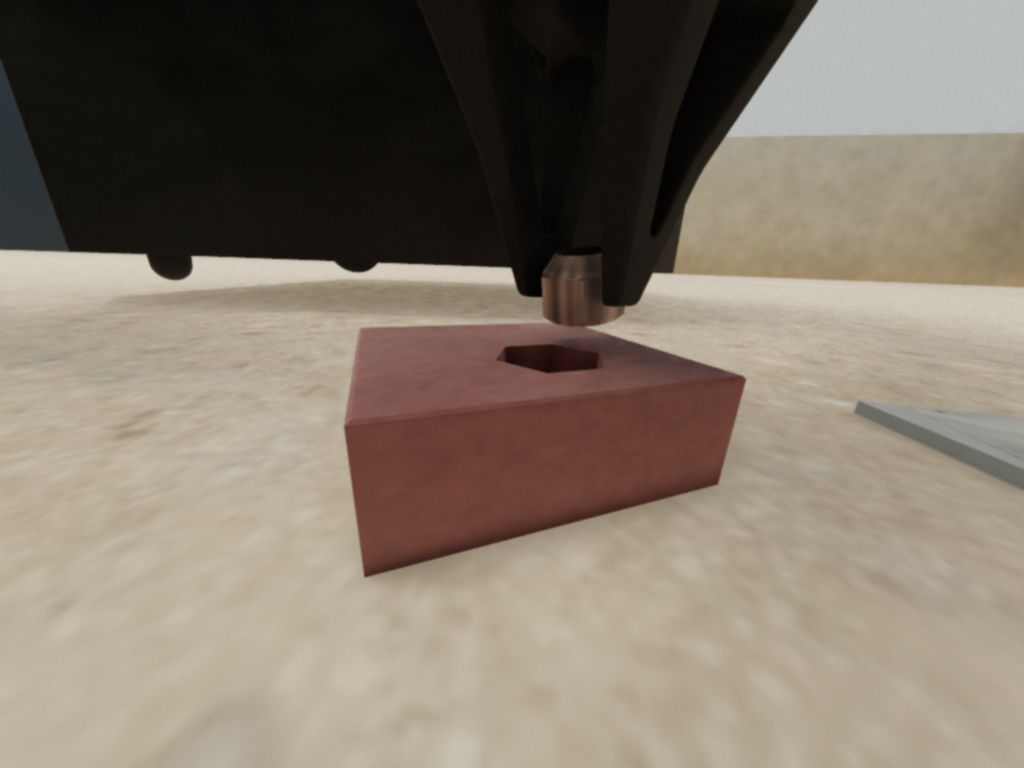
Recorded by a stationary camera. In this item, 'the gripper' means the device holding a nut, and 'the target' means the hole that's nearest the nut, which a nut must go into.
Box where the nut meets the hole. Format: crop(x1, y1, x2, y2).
crop(470, 180, 730, 440)
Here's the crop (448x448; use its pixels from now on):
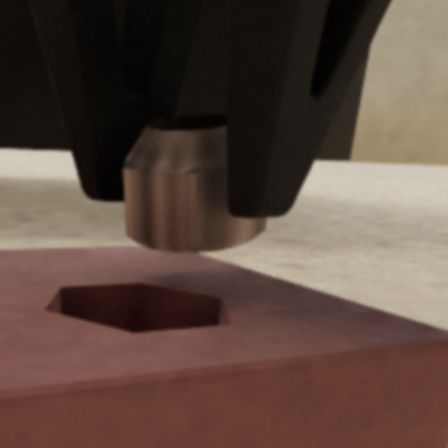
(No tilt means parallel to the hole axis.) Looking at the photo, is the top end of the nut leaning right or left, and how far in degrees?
Left, 5.3°
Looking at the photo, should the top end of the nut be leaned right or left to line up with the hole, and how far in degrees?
Right, 5.3°
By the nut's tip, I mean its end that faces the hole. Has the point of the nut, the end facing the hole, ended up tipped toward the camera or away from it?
Away from it
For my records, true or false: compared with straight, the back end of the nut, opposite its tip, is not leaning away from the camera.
True
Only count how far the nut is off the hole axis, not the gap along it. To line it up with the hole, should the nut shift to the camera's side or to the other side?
the camera's side
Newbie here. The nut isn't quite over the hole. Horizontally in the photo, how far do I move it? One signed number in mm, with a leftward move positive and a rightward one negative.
+6.8 mm
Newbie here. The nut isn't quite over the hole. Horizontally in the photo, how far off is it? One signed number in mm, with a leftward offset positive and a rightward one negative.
-6.8 mm
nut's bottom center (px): (193, 231)
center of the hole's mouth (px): (138, 303)
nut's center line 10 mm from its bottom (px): (194, 163)
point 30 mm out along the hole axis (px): (156, 58)
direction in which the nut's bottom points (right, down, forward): [0.09, 0.87, 0.48]
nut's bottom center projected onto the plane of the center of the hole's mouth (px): (187, 286)
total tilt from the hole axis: 12.3 degrees
